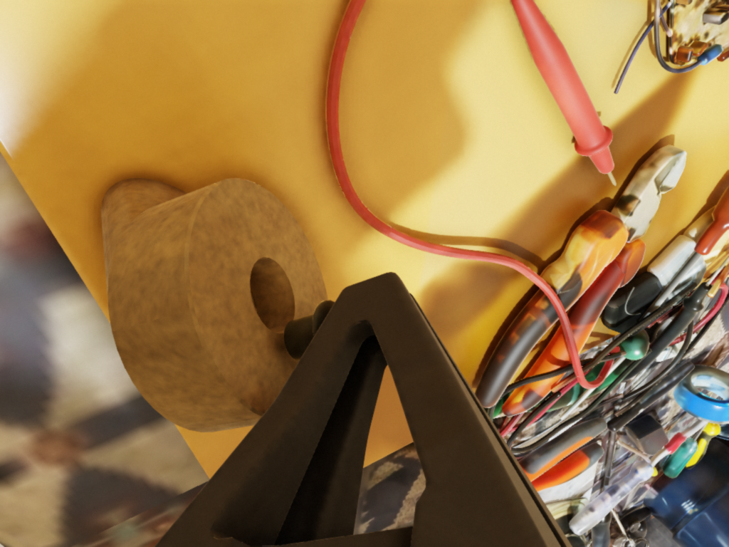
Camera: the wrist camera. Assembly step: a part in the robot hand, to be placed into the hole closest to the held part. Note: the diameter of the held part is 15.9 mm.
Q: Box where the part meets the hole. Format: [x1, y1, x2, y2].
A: [150, 150, 460, 460]
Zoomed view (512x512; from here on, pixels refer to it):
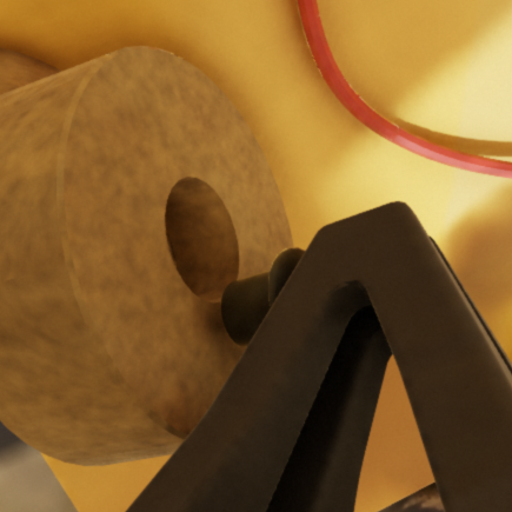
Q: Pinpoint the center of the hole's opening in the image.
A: [204, 239]
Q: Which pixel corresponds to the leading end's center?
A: [240, 314]
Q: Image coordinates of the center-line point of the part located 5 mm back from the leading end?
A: [267, 308]
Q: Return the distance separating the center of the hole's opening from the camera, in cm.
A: 13.4 cm
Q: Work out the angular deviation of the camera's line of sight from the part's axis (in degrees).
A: 55
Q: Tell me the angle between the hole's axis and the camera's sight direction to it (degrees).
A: 59
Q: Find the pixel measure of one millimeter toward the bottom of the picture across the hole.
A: 6.4
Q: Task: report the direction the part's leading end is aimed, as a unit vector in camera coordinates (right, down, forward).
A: [-0.87, 0.24, 0.44]
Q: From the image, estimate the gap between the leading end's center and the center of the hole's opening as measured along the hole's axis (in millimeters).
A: 3.4
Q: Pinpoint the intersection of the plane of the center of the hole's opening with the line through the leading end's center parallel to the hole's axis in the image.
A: [221, 318]
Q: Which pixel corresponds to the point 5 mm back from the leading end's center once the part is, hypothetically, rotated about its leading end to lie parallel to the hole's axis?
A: [268, 307]
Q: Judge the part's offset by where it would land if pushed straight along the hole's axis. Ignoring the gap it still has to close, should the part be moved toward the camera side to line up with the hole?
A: No
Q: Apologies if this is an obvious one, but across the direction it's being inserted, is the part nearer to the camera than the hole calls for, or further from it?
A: nearer
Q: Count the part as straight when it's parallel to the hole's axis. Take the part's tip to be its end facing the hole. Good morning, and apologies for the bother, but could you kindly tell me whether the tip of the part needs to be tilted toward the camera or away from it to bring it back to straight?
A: Toward
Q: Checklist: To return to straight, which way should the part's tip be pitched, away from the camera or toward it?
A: The tip should be pitched 5° toward the camera.
